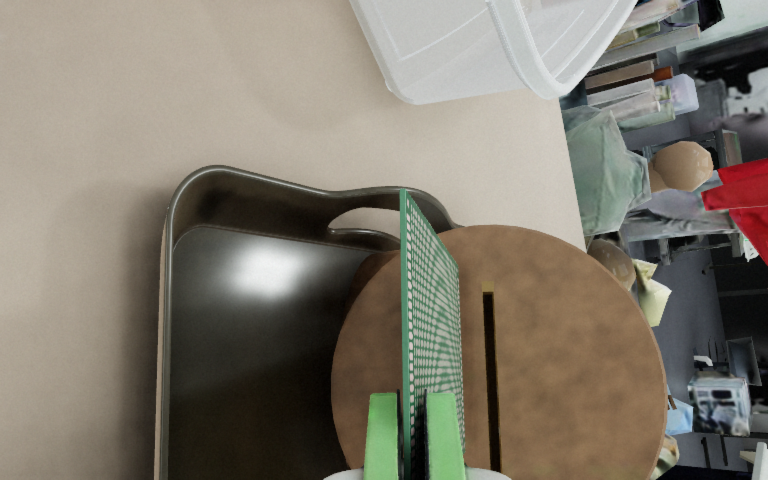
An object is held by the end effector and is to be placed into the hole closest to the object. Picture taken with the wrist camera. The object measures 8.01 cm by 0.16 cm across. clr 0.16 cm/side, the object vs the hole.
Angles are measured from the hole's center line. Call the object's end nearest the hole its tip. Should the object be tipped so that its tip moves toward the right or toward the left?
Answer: Its tip should move toward the left.

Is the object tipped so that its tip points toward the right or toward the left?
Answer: Its tip points toward the right.

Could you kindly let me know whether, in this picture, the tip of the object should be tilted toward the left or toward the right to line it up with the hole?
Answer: The tip should be tilted toward the left.

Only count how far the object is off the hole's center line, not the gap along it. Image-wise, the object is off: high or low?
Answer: High

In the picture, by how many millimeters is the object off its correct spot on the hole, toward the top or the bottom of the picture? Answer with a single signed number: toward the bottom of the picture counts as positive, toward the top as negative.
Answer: -13.3 mm

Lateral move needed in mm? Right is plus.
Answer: 13.7 mm

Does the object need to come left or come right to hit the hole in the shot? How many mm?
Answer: Right, 13.7 mm

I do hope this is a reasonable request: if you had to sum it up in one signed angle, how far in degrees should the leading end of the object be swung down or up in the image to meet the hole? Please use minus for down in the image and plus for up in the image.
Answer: +2°

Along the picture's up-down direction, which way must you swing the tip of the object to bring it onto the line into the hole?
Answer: Upward
